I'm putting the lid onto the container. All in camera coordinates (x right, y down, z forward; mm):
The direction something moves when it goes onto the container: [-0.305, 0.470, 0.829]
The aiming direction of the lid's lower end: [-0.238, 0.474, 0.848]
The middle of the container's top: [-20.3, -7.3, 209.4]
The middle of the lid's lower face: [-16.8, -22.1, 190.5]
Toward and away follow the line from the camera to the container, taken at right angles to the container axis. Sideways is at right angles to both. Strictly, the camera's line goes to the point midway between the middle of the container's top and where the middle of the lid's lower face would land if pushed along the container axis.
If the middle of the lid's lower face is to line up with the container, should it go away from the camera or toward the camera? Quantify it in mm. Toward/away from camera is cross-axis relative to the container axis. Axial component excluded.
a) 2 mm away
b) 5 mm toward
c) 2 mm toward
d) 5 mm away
c
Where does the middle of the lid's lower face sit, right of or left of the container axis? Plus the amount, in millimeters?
left, 5 mm
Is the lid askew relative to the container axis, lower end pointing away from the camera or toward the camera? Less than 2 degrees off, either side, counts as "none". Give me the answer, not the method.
none
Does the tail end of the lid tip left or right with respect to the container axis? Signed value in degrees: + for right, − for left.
-4
